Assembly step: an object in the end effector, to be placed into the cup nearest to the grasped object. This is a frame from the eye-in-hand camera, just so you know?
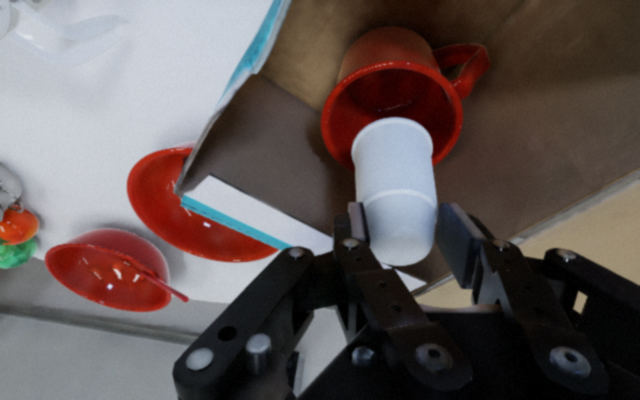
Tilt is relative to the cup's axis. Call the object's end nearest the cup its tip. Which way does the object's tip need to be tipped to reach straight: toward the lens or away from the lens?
Away from the lens, by 2°.
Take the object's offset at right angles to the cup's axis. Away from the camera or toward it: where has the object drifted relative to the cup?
Toward it
